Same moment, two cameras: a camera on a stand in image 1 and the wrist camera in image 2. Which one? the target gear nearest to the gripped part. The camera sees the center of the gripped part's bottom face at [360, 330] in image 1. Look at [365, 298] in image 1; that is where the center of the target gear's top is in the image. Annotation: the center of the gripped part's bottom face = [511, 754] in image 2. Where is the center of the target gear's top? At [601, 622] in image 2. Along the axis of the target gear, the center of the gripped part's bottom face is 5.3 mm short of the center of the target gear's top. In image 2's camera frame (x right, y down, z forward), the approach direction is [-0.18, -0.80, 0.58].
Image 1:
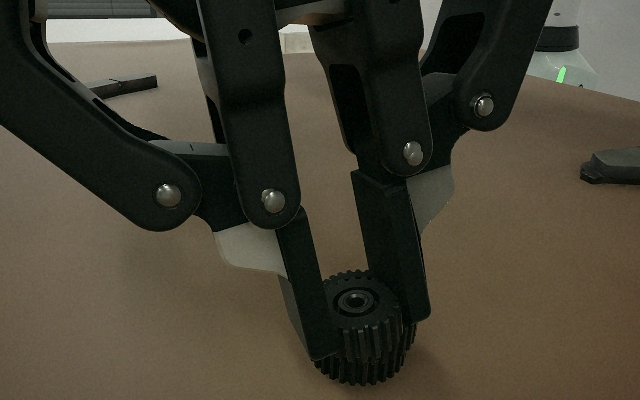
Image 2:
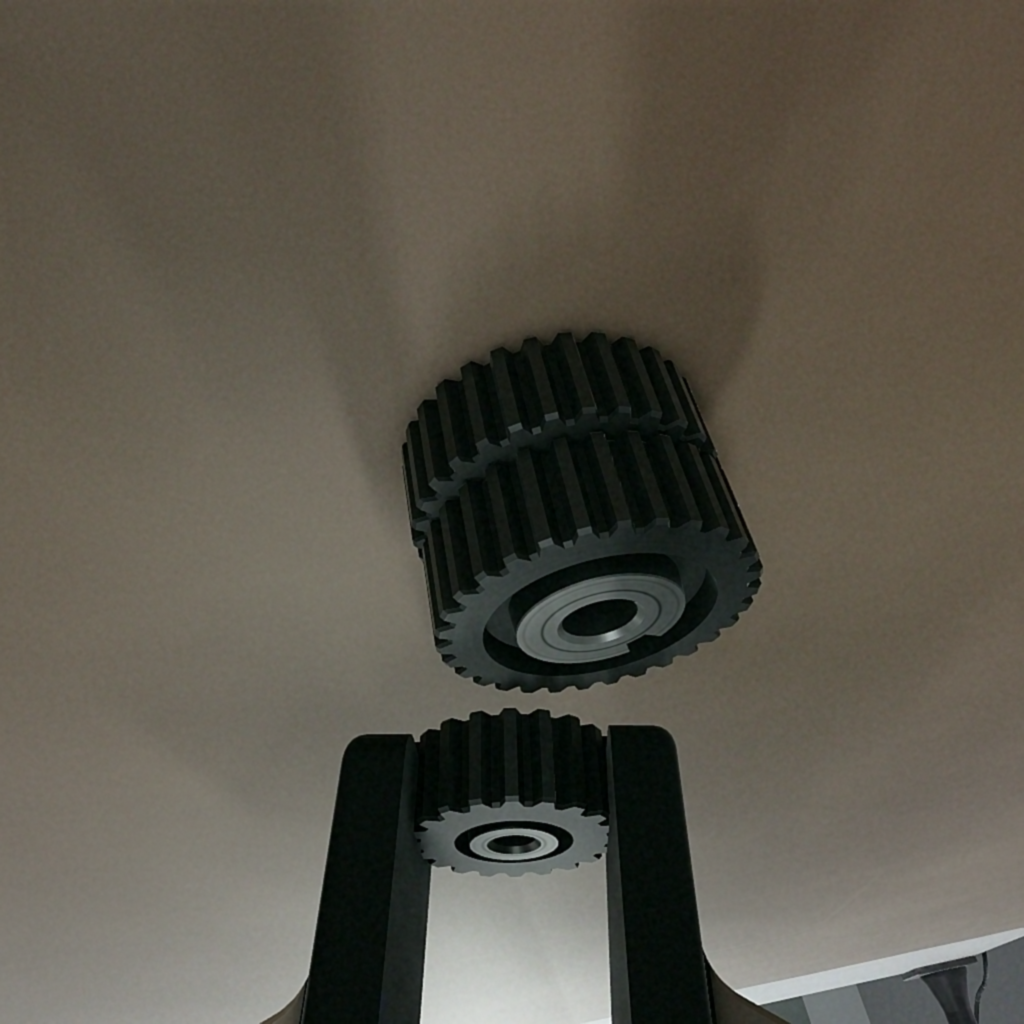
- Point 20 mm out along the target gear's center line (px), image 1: [370, 243]
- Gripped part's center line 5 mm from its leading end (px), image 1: [357, 315]
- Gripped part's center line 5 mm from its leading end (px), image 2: [512, 799]
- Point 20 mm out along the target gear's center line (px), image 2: [657, 830]
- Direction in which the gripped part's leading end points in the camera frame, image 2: [-0.03, -0.76, 0.65]
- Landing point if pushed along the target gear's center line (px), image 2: [503, 710]
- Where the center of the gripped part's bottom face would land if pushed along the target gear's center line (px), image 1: [358, 345]
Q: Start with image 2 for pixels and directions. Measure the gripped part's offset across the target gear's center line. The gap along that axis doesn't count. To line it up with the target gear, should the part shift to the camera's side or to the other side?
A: the camera's side
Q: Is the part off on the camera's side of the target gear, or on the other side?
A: the other side
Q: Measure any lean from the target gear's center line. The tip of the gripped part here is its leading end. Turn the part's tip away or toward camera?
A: toward
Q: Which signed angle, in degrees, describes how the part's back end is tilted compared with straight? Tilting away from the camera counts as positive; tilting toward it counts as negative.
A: -6°
